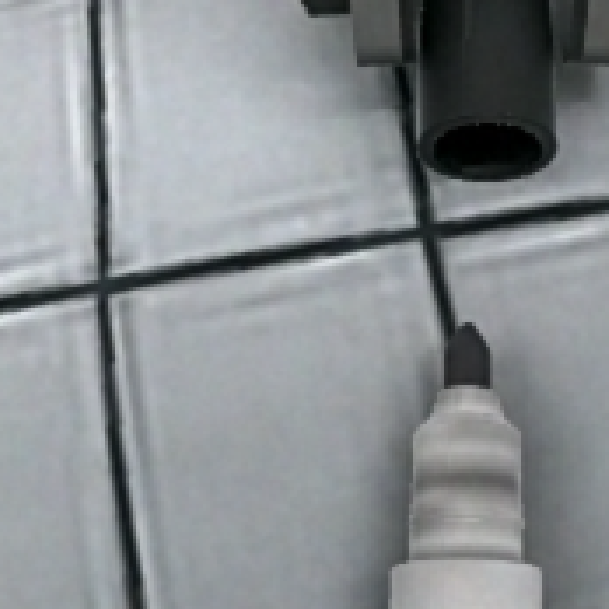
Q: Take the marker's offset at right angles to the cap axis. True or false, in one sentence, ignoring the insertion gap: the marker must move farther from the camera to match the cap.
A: False, it must not move farther from the camera.
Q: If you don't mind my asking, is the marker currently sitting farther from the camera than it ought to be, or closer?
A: farther
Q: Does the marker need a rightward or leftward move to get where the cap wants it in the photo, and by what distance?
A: Rightward, 2.2 mm
